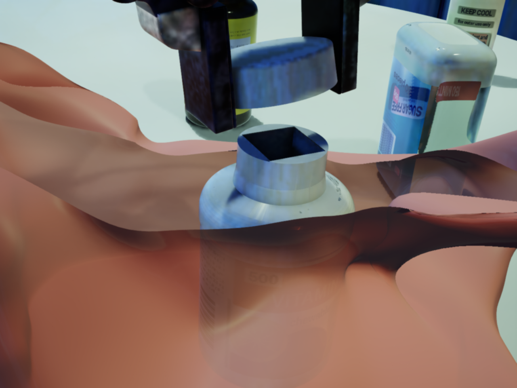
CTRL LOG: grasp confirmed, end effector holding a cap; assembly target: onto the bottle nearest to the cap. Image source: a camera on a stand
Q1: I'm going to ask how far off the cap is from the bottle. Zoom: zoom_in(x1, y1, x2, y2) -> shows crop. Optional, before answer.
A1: zoom_in(140, 0, 380, 240)
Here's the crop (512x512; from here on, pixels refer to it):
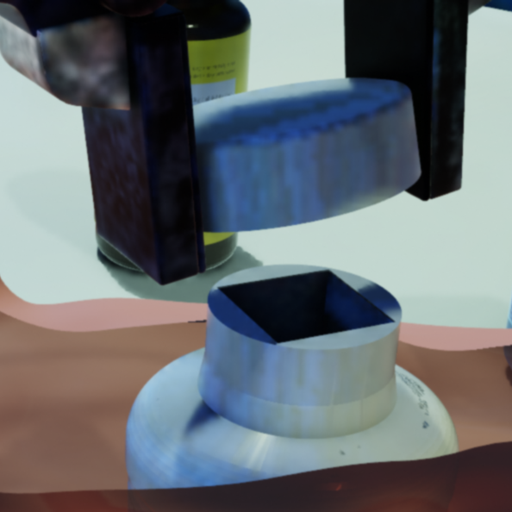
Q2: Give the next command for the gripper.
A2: Tilt the cap's upper end 13.5° right and 6.7° to the near side, pivoting on its lower end. Move the cap 4 mm right and 5 mm to the far side. Then push it straight on.
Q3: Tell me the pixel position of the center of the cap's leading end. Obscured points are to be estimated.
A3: [287, 190]
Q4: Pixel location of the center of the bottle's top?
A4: [304, 303]
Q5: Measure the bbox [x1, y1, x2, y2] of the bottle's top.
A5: [207, 263, 401, 349]
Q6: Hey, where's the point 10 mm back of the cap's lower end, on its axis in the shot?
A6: [277, 123]
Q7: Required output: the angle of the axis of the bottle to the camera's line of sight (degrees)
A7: 64.4
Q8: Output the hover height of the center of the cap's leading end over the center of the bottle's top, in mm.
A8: 21
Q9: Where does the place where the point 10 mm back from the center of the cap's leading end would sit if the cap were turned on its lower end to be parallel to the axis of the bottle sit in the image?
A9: [292, 125]
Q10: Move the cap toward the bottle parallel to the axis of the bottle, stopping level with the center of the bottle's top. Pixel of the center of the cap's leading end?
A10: [278, 316]
